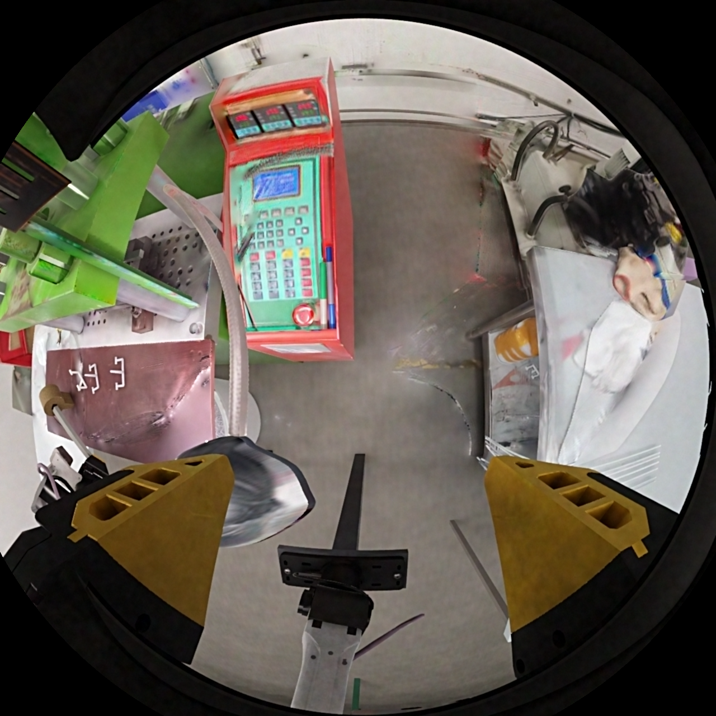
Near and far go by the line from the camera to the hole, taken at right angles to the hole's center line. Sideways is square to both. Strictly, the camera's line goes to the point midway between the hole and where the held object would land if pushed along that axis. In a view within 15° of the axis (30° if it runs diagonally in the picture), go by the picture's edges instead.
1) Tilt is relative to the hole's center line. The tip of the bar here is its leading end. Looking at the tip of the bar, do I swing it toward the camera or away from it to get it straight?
Away

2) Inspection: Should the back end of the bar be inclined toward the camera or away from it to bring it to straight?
The back end should be inclined 12° toward the camera.

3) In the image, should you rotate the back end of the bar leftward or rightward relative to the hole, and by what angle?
Leftward, 9°
